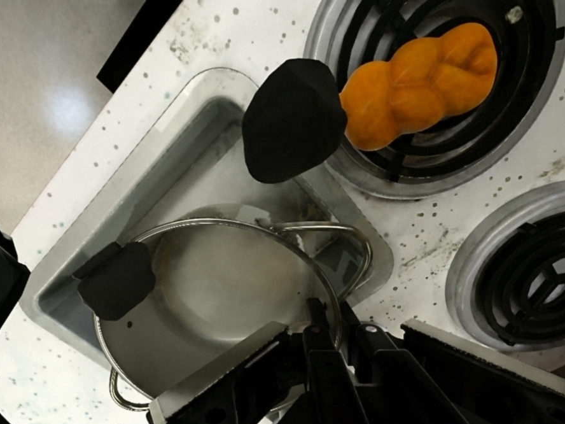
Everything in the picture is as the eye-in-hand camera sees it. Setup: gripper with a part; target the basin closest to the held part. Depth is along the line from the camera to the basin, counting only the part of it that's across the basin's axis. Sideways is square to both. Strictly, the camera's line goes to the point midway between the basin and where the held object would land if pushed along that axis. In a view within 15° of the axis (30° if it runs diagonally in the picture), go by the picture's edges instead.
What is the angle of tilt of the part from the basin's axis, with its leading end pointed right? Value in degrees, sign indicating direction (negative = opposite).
0
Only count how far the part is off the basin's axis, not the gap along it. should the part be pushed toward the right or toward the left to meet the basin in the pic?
toward the left
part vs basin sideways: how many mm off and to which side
23.0 mm, right
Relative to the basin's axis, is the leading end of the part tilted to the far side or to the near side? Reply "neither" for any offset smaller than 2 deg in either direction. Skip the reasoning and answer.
neither
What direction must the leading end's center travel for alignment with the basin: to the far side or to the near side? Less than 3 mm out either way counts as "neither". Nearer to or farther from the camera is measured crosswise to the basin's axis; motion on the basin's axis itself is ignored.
Far side
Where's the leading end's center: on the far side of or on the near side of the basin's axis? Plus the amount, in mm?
21.7 mm to the near side
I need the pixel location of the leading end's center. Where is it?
[234, 278]
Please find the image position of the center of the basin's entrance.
[197, 288]
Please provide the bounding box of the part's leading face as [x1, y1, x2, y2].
[164, 210, 304, 334]
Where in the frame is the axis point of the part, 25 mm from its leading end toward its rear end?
[229, 298]
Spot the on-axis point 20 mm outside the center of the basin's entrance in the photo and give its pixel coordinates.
[189, 304]
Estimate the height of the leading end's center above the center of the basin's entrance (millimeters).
2.9
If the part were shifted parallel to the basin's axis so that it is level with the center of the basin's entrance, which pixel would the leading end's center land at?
[235, 276]
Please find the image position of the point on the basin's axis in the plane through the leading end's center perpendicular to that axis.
[196, 291]
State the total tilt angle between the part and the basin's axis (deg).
1
